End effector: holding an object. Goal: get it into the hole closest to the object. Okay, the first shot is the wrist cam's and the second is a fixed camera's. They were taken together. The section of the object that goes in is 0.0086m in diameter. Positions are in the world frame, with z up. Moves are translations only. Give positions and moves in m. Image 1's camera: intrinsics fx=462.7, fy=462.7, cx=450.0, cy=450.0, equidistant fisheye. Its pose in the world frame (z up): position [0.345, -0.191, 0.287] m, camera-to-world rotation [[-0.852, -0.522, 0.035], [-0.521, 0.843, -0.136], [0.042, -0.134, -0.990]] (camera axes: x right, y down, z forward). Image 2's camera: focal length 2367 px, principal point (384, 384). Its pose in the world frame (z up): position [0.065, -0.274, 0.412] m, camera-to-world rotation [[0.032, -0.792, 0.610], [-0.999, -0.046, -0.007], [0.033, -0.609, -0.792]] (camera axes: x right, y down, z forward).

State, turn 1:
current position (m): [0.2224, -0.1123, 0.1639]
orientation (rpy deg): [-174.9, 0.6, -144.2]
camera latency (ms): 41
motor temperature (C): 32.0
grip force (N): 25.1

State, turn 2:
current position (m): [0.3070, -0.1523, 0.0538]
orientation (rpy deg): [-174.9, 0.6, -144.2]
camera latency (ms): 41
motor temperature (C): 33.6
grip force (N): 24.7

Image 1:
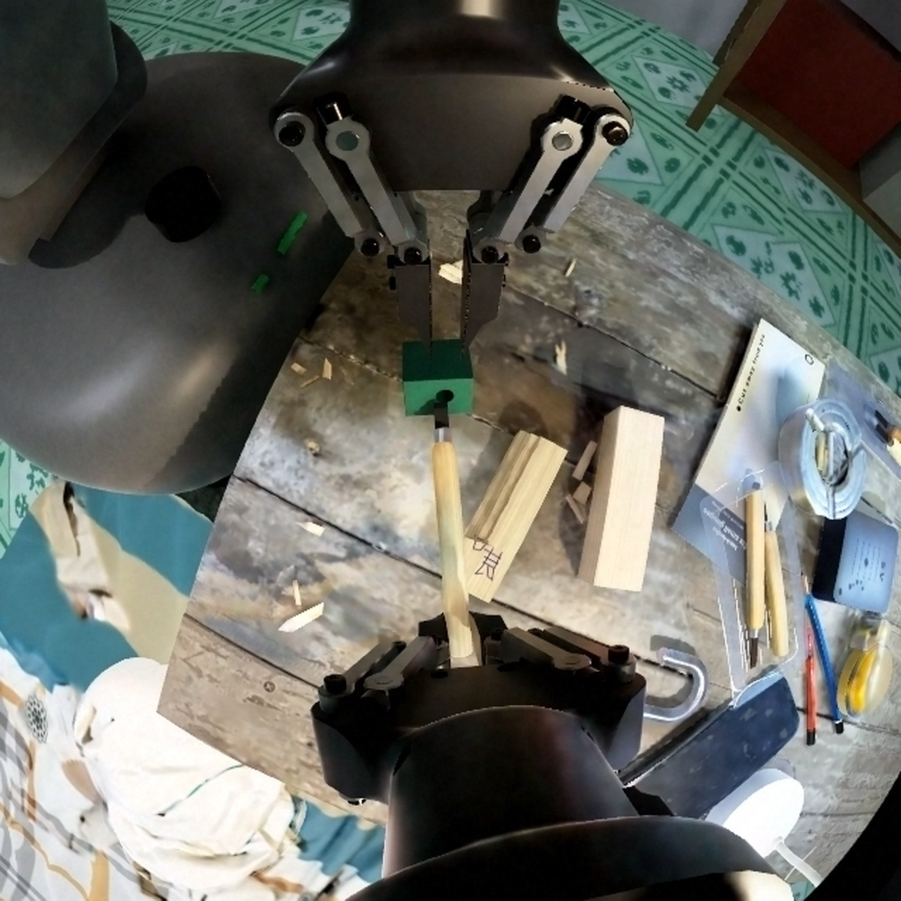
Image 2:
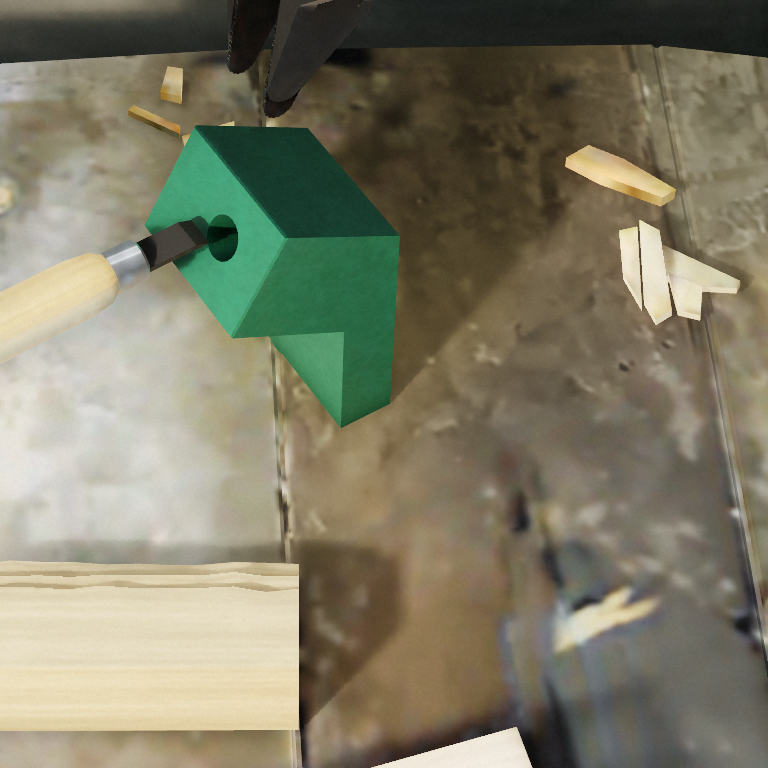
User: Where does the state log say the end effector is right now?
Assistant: [0.3070, -0.1523, 0.0538]
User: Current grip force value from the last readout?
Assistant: 24.7 N
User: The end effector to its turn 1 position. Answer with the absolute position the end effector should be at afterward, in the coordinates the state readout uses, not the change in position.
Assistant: [0.2224, -0.1123, 0.1639]
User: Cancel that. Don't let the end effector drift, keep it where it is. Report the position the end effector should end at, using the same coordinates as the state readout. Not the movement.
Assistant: [0.3070, -0.1523, 0.0538]
